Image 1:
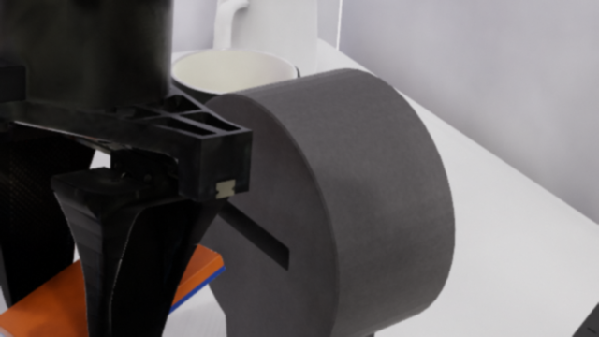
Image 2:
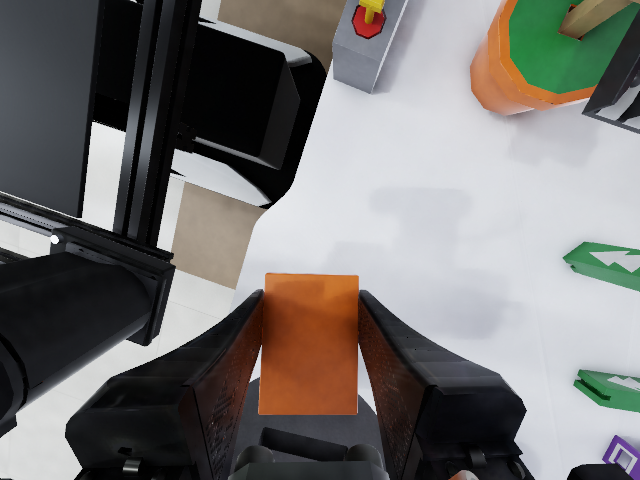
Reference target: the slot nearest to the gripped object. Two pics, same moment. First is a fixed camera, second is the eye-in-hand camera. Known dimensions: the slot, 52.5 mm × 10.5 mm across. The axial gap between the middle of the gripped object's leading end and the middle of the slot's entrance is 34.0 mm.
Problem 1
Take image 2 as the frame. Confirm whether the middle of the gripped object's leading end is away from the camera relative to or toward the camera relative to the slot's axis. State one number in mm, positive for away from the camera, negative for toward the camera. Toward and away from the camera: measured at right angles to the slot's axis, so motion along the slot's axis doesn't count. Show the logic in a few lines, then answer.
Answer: Image 2: leading end at (308, 410), slot at (304, 446)
Image 1: leading end at (181, 241), slot at (251, 230)
Let g be the gap along the axis, d the offset away from image 2's camera, and s the offset to the right in image 2
s ≈ -1.9 mm
In image 2 it looks 13.4 mm out along the axis: 0.57 g + 0.82 d + 0.01 s = 13.4
In image 1 it looks 26.6 mm out along the axis: 0.87 g + 0.32 d + 0.37 s = 26.6
Solving: g = 34.1 mm, d = -7.3 mm
Answer: -7.3

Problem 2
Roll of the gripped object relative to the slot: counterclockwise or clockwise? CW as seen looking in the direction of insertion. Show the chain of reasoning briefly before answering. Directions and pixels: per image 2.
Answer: Across its leading end, its midline runs from (259, 410) to (356, 409)
Matched to the slot, that would run from (260, 407) to (357, 413)
So it's rolled about 5° counterclockwise
Answer: Counterclockwise

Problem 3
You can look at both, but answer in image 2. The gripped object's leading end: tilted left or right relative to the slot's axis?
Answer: Right

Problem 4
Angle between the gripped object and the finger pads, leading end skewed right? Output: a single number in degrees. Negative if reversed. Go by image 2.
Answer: -1

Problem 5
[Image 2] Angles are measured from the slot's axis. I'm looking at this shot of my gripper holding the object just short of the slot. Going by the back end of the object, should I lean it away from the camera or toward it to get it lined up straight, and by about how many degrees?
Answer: Toward the camera, 15°

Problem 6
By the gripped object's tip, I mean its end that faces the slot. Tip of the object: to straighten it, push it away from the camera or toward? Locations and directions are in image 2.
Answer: Away

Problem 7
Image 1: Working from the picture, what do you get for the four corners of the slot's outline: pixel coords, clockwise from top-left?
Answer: (217, 193), (289, 249), (288, 271), (217, 214)

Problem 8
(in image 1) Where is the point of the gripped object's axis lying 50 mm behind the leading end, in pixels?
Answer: (77, 319)

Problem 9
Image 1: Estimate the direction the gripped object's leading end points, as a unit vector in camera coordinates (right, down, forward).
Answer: [0.68, -0.52, 0.52]

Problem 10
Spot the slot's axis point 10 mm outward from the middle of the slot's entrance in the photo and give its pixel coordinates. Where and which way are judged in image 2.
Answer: (307, 432)

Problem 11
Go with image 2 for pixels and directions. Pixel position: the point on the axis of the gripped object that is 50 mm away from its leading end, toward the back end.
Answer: (311, 311)

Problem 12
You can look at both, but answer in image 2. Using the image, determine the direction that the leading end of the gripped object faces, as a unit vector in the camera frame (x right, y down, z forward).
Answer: [-0.03, 1.00, -0.09]

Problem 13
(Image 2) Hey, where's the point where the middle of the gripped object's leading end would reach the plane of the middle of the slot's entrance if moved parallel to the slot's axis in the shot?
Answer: (297, 460)

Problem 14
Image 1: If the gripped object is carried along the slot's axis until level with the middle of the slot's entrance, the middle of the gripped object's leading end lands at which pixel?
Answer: (255, 218)

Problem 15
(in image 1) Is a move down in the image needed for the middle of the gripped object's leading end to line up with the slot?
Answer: Yes

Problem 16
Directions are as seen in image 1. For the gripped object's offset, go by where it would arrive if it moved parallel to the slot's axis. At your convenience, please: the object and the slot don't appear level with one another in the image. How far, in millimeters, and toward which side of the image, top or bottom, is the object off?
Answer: Toward the top, 4.4 mm
